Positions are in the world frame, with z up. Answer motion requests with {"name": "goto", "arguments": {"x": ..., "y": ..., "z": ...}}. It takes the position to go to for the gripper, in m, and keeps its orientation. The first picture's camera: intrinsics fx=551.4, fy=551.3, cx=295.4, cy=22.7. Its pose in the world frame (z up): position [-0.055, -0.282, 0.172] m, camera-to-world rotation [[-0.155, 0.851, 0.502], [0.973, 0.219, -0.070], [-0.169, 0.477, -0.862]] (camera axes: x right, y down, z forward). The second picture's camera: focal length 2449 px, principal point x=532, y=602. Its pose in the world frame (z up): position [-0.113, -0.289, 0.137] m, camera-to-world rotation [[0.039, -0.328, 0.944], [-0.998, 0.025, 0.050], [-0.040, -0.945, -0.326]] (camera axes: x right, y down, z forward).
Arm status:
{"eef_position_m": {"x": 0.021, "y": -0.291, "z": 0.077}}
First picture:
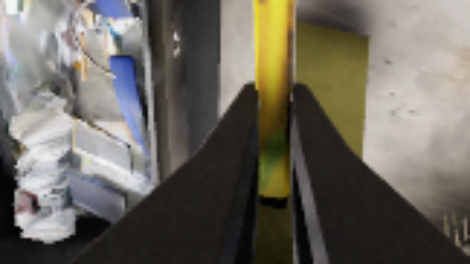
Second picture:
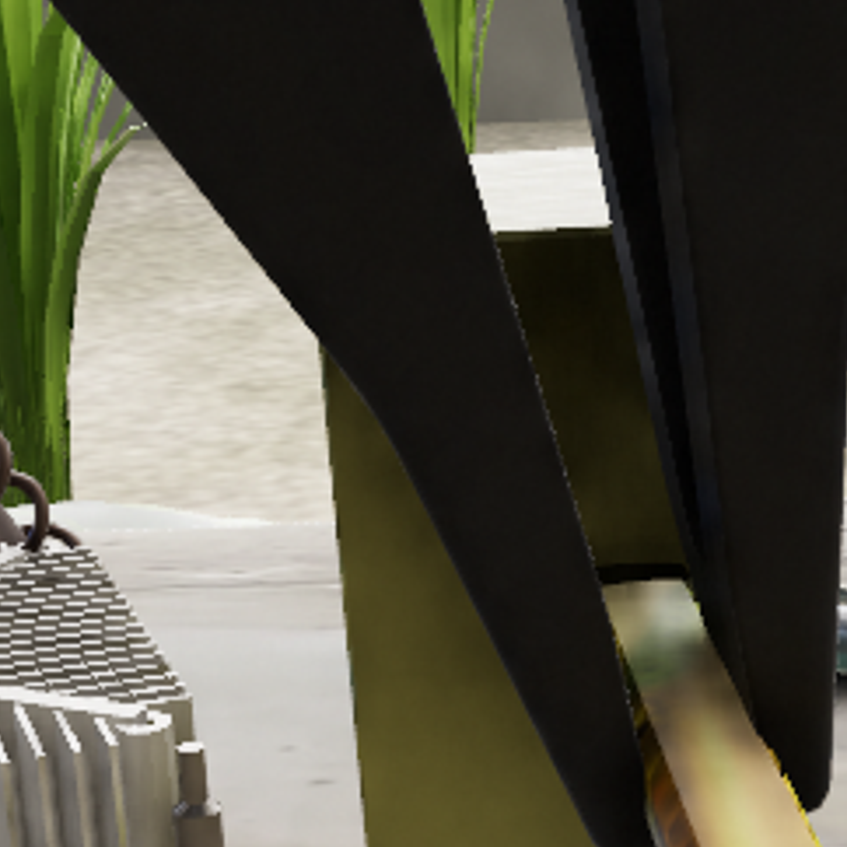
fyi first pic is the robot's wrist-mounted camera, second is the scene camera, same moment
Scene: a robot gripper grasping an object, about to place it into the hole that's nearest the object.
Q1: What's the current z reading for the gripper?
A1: 0.077 m

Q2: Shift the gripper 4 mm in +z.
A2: {"name": "goto", "arguments": {"x": 0.021, "y": -0.291, "z": 0.081}}
